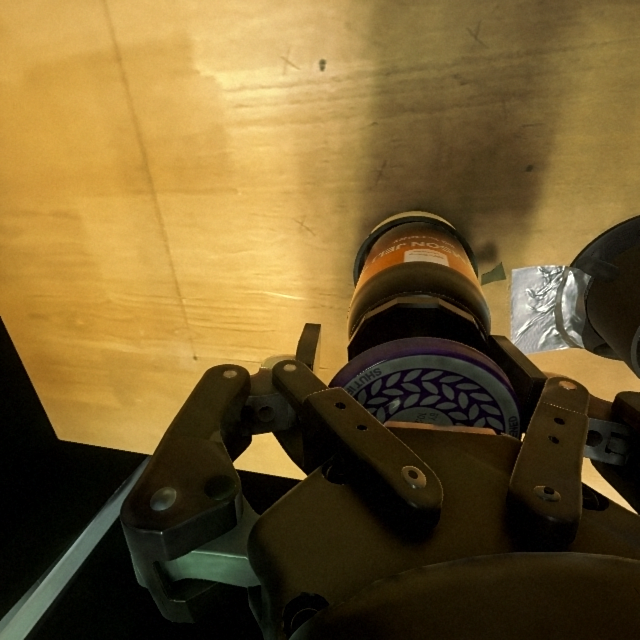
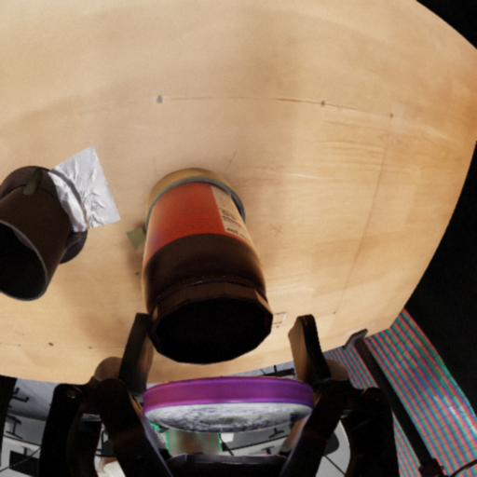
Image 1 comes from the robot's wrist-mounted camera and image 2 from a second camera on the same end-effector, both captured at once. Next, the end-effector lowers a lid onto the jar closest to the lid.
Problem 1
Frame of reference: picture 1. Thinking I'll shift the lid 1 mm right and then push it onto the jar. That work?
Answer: No. Tilt the lid's back end 9° left, pivoting on its leading end. Then make that move, and slide it straight on.
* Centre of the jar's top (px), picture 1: [416, 366]
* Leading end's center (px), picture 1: [414, 422]
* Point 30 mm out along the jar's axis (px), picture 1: [416, 412]
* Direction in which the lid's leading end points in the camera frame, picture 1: [0.07, -0.41, 0.91]
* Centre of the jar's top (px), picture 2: [212, 336]
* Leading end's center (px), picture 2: [228, 404]
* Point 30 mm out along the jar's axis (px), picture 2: [224, 394]
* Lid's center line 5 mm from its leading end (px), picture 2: [229, 415]
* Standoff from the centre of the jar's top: 35 mm
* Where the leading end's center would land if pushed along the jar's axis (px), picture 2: [213, 335]
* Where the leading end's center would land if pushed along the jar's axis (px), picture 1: [414, 367]
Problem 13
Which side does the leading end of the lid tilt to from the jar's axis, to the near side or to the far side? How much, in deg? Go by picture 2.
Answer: Near side, 2°
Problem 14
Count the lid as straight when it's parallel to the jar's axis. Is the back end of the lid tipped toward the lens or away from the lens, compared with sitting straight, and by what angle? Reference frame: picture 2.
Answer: Away from the lens, 2°
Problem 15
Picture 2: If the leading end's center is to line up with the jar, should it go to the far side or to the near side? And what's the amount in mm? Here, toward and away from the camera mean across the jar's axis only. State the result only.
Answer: 0 mm
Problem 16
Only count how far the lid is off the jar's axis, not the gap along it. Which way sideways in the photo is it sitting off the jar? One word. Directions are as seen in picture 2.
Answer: right
